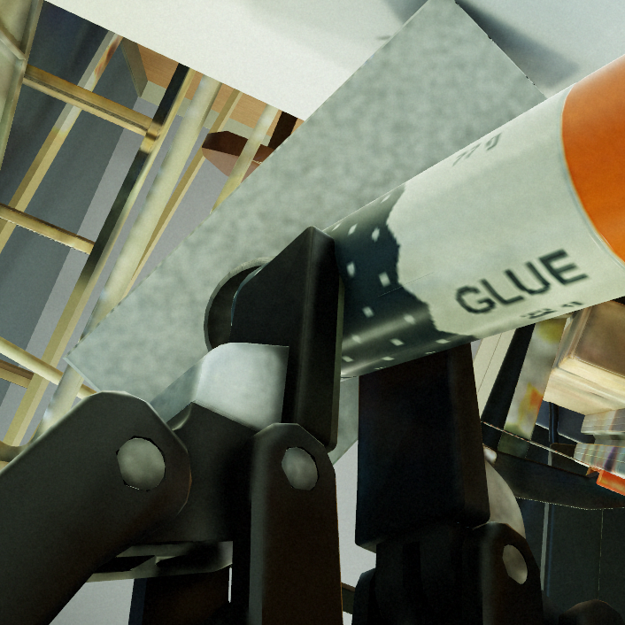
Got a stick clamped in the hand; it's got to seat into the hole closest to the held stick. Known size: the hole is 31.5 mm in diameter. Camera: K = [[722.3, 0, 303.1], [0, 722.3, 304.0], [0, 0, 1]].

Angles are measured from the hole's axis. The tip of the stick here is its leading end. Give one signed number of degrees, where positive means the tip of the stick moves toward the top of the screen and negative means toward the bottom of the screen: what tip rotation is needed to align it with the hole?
15
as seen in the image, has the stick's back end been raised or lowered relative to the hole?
it's been raised.
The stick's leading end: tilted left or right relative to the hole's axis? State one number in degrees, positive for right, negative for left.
-29
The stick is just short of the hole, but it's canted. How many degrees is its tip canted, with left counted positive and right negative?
+29°
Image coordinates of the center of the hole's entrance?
[275, 326]
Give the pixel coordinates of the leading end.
[287, 328]
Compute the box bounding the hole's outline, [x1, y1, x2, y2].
[204, 256, 344, 397]
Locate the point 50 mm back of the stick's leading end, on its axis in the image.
[480, 238]
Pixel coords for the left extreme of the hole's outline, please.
[203, 326]
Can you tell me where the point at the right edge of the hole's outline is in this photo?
[345, 326]
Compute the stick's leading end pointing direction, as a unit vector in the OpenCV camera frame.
[-0.57, 0.28, 0.78]
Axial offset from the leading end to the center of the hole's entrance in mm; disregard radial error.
Hard to tell from nearly end-on: roughly 6 to 23 mm. A side view would help.
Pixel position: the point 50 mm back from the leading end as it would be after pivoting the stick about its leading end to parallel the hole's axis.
[317, 331]
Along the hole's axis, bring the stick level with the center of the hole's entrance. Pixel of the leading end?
[280, 327]
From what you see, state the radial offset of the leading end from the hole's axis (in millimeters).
1.3 mm
